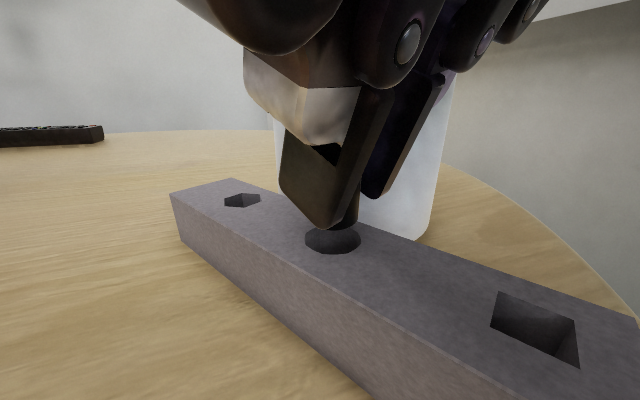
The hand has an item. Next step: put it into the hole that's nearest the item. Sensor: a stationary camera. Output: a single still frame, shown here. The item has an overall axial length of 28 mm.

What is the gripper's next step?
Tilt the item's tail end 4° right and 6° farther from the camera, pivoting on its leading end. Shift the item 1 mm left and 5 mm closer to the camera. Then guide it straight in.
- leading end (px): (334, 217)
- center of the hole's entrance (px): (332, 238)
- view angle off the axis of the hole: 59°
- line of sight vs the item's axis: 58°
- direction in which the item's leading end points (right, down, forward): [0.08, 0.88, 0.47]
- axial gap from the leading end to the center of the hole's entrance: 5 mm
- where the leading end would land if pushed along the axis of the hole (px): (334, 230)
